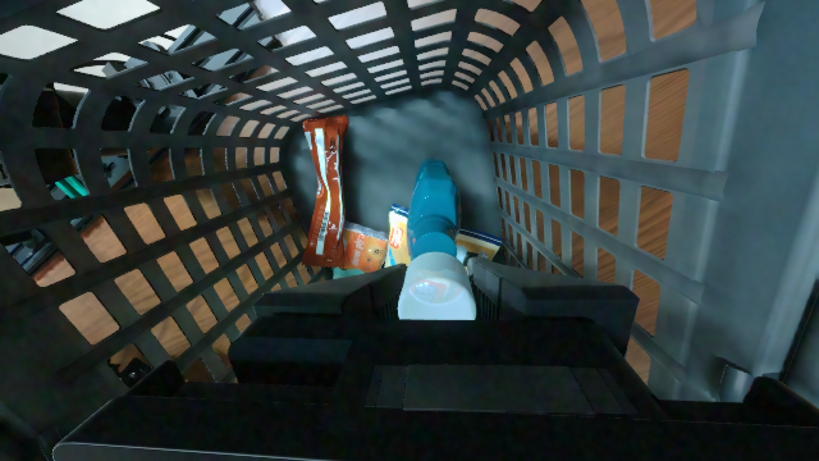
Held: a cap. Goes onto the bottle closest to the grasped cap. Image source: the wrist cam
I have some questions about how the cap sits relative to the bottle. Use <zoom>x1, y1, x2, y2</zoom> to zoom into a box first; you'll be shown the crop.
<zoom>360, 210, 500, 350</zoom>
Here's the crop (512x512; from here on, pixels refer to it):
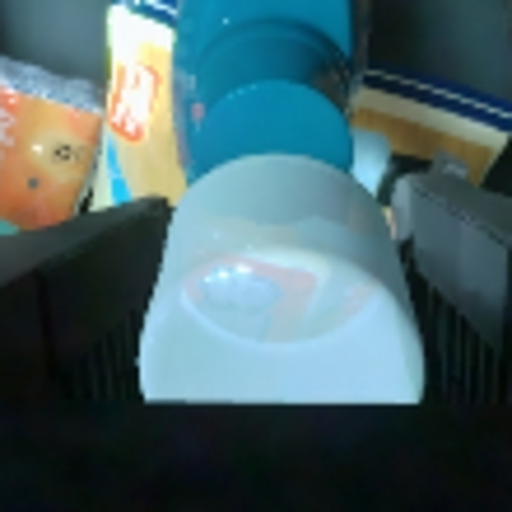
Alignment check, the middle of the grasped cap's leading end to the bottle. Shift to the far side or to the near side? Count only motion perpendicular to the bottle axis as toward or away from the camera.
near side
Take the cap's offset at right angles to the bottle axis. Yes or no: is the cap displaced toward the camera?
No
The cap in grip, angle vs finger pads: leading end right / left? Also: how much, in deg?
1° left
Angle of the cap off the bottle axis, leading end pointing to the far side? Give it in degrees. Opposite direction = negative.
0
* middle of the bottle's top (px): [273, 157]
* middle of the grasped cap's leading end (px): [277, 255]
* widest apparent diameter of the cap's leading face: 233 px
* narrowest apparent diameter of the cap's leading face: 201 px
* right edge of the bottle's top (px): [355, 154]
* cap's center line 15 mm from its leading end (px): [278, 320]
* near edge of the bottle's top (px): [269, 82]
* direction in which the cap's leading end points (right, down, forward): [0.08, -0.37, 0.93]
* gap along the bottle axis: 20.4 mm
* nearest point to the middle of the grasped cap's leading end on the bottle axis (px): [277, 224]
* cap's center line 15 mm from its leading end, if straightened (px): [280, 320]
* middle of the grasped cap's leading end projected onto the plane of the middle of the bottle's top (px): [273, 186]
